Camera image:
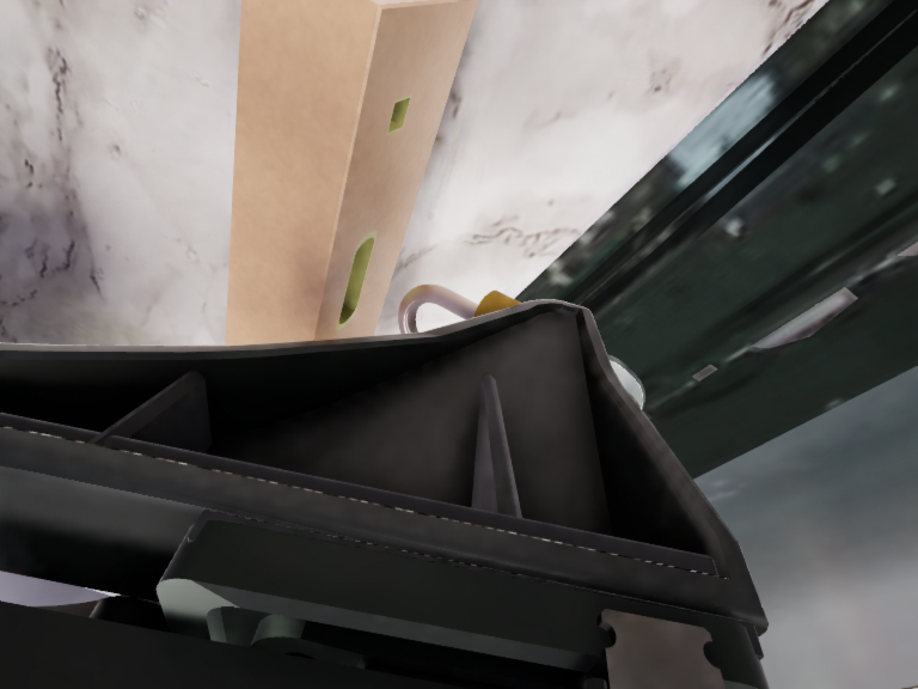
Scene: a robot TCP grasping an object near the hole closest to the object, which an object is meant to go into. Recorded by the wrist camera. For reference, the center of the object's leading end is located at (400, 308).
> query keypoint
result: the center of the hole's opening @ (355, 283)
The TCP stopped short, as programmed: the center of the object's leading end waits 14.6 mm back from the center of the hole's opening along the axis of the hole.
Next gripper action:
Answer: Swing the object's tail end 14 deg farther from the camera, pivoting on its leading end. Turn it 3 deg counterclockwise, as seen from its tail end. Then guide it straight in.
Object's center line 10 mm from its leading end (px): (429, 324)
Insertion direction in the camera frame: [-0.86, -0.50, 0.10]
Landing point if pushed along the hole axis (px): (356, 282)
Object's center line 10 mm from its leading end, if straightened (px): (430, 326)
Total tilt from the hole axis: 14 deg
